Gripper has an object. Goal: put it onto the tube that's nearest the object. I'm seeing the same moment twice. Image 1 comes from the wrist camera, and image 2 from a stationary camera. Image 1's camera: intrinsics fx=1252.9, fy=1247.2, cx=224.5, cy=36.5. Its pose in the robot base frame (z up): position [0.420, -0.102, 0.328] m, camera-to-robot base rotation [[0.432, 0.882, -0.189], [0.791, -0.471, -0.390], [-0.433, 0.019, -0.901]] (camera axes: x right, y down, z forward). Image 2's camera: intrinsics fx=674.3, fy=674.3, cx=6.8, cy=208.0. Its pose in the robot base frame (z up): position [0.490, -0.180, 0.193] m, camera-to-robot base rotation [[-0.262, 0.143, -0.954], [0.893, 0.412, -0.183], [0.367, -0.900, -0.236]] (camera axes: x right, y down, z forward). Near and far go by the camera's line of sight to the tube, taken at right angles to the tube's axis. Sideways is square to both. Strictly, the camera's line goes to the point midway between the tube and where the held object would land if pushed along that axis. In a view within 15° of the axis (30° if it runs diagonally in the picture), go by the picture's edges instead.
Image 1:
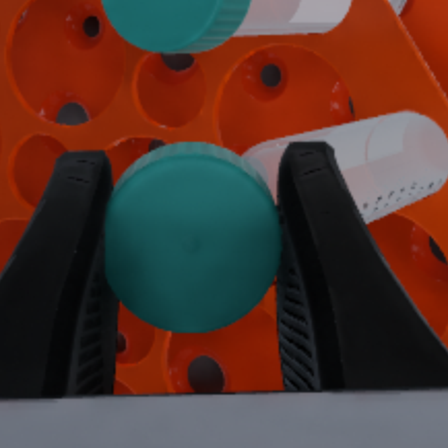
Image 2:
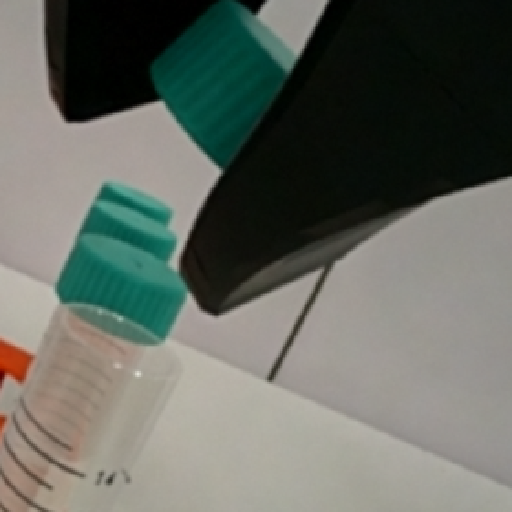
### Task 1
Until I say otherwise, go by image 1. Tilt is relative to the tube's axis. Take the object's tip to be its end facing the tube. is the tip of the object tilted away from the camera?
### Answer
yes

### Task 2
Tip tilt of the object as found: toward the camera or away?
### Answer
As found, the tip is tilted 25.2° away from the camera.

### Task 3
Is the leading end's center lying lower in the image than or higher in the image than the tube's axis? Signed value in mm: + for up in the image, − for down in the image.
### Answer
0.1

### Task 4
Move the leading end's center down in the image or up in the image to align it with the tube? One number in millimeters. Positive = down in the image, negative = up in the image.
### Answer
0.1
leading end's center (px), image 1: [191, 228]
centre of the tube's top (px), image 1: [279, 198]
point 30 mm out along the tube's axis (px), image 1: [181, 232]
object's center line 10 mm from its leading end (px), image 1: [190, 244]
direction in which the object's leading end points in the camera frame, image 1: [-0.02, -0.03, 1.00]
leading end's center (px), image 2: [216, 131]
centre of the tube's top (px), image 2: [119, 338]
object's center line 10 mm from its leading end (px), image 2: [289, 69]
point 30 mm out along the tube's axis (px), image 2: [228, 109]
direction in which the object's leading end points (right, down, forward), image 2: [-0.62, 0.61, 0.50]
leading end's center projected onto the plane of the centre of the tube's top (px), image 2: [119, 337]
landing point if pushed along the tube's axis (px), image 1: [279, 198]
